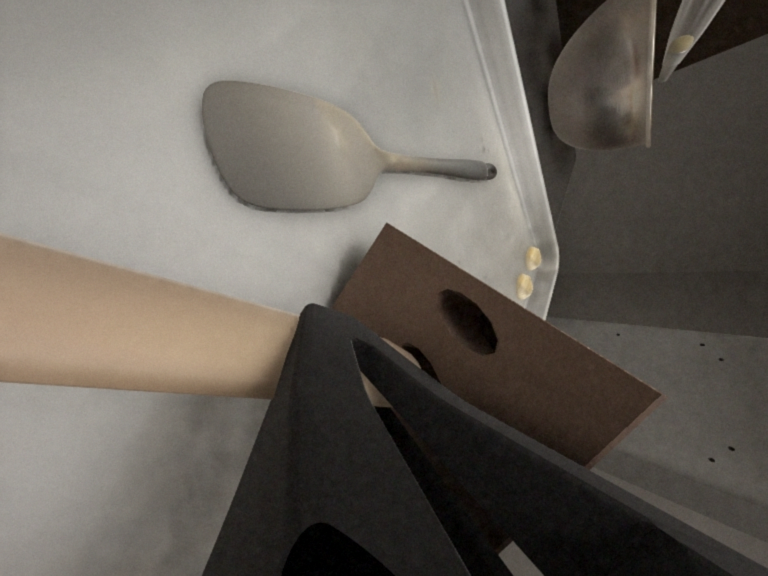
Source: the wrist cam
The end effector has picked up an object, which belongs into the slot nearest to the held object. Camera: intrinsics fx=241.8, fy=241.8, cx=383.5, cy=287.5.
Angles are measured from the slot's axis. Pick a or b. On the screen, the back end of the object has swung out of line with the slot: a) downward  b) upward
b
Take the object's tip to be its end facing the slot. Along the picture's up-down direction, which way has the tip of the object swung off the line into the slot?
Downward
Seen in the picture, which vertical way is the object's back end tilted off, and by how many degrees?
Up, 1.5°
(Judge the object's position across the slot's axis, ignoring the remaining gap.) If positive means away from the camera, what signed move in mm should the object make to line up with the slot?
+1.9 mm
